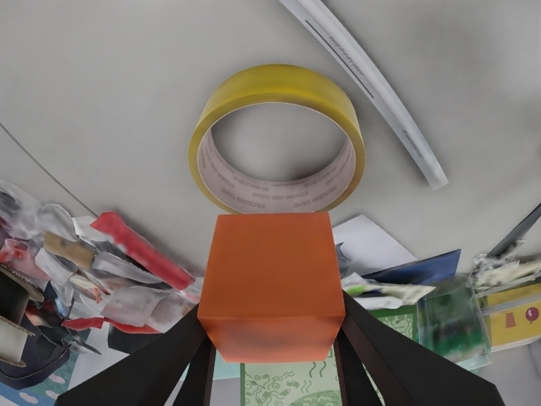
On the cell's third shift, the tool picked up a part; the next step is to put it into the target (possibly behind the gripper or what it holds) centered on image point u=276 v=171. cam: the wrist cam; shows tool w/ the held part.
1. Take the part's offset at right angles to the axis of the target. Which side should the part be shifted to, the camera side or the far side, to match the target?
The camera side, 25 mm.
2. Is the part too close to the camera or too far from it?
Too far
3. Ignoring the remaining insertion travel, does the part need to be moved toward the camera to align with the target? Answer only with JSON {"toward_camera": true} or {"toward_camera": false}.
{"toward_camera": true}
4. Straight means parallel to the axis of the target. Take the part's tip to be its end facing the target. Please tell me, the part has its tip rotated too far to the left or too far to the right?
Too far to the left.
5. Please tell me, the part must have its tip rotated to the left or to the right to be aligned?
To the right.
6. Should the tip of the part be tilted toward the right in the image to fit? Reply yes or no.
yes
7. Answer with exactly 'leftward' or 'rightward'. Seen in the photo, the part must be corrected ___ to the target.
leftward
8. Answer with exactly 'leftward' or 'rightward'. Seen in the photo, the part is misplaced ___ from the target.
rightward
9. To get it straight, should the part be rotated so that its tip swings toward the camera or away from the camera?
Toward the camera
